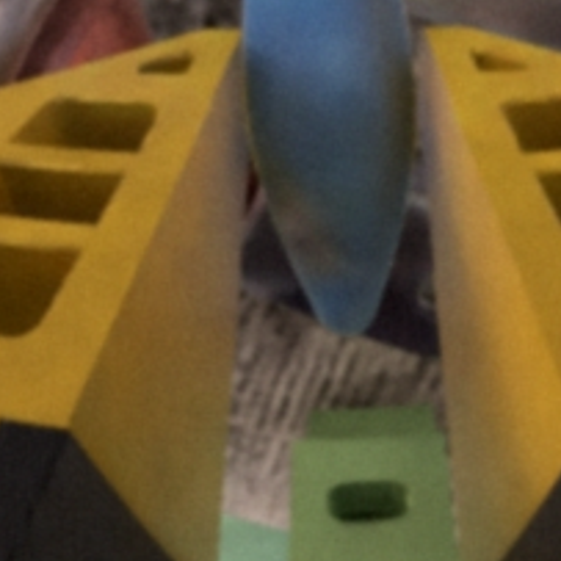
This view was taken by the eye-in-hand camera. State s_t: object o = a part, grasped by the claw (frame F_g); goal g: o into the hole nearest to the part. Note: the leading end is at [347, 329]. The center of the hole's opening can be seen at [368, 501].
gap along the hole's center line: 41.7 mm
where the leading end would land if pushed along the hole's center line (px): [363, 463]
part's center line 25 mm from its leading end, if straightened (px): [334, 209]
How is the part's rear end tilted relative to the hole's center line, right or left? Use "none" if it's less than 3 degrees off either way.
none
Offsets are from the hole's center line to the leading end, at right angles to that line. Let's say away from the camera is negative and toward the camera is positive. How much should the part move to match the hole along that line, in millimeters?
+8.0 mm
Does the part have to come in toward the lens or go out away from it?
in
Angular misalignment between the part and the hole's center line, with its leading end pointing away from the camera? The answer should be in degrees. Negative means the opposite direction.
-3
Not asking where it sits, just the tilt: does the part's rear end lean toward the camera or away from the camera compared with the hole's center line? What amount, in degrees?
away, 3 degrees
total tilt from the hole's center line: 3 degrees
